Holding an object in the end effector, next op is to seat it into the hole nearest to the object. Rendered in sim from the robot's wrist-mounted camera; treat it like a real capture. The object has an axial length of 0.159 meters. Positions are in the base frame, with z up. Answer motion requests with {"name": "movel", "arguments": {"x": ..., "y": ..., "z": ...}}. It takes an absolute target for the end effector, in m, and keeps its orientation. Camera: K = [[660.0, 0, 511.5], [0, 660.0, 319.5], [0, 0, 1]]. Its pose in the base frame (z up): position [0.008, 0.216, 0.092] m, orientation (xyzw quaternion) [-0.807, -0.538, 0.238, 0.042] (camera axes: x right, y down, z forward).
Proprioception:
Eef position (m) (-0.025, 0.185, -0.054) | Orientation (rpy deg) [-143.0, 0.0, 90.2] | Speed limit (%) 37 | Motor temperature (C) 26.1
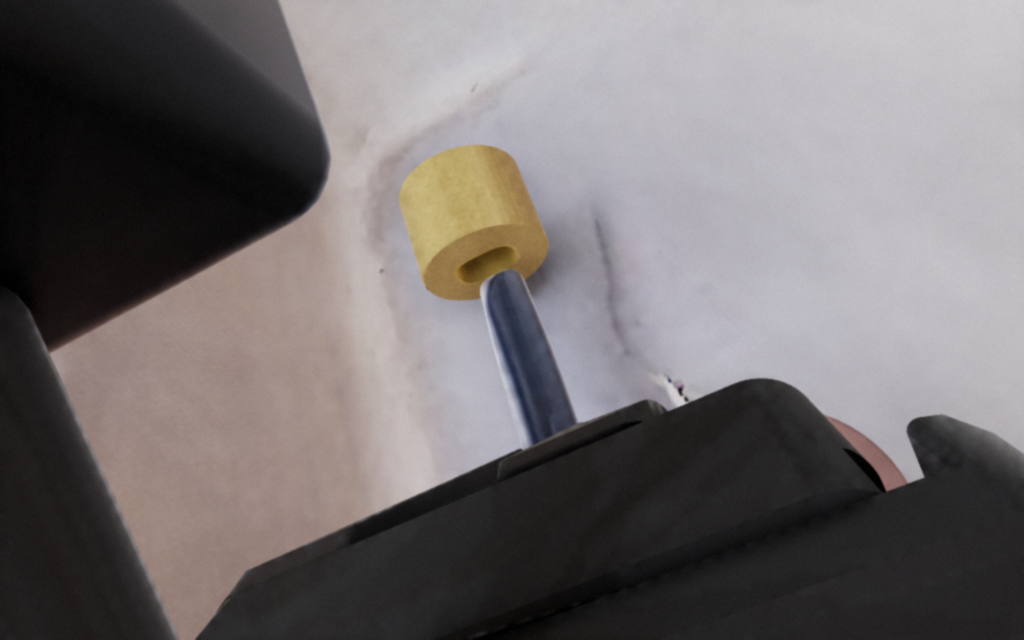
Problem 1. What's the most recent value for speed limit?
37%
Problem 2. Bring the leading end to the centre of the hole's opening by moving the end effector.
{"name": "movel", "arguments": {"x": -0.031, "y": 0.183, "z": -0.056}}
